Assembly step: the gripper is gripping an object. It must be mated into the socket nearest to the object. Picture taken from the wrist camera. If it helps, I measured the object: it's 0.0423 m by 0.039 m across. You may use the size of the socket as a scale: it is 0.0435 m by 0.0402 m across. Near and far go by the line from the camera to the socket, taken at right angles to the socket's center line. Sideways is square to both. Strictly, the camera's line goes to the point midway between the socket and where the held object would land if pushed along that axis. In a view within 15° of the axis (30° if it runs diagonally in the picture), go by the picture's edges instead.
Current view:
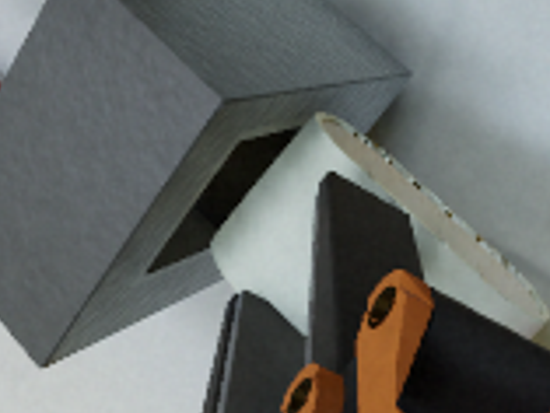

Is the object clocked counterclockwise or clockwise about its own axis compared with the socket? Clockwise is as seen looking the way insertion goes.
Clockwise
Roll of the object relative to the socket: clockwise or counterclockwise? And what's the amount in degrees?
Clockwise, 9 deg
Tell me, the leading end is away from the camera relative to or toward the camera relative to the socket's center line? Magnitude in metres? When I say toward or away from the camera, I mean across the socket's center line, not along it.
Unclear from this view: somewhere between 0.0050 m away and 0.0190 m away. I'd look again from closer, or from another side.
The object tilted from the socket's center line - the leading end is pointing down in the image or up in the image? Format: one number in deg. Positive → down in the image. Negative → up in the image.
1
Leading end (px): [268, 174]
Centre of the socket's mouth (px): [232, 197]
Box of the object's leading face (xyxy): [208, 109, 324, 235]
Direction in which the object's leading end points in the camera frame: [-0.71, -0.64, 0.28]
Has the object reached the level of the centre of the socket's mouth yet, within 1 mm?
Yes
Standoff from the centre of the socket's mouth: 0.0000 m
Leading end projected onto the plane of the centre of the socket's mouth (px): [268, 174]
